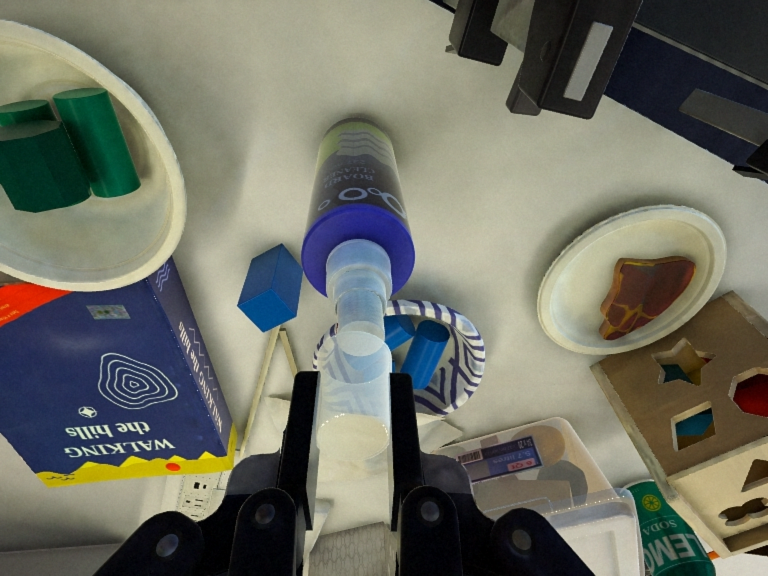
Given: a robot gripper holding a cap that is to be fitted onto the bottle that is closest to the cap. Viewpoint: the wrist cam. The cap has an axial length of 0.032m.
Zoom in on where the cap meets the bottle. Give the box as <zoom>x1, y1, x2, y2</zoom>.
<zoom>260, 260, 440, 440</zoom>
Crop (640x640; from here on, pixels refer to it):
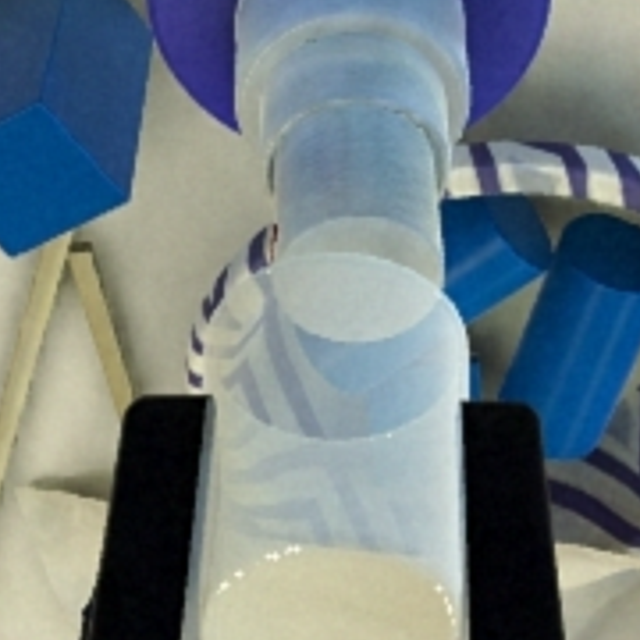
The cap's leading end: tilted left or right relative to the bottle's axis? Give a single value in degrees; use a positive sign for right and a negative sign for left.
1
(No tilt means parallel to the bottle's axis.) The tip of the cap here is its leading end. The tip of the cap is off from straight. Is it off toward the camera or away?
away
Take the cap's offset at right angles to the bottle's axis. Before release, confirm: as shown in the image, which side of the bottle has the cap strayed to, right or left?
Left
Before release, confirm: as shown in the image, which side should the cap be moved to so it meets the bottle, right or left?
Right
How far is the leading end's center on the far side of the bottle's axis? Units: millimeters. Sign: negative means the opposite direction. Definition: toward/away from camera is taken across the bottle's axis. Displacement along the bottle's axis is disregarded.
-1.6
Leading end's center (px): [336, 352]
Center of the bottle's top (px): [358, 283]
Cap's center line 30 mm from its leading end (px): [329, 620]
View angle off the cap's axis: 43°
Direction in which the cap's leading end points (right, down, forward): [-0.04, -0.57, 0.82]
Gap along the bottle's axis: 11.1 mm
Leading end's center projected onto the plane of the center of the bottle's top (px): [336, 272]
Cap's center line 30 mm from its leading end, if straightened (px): [337, 626]
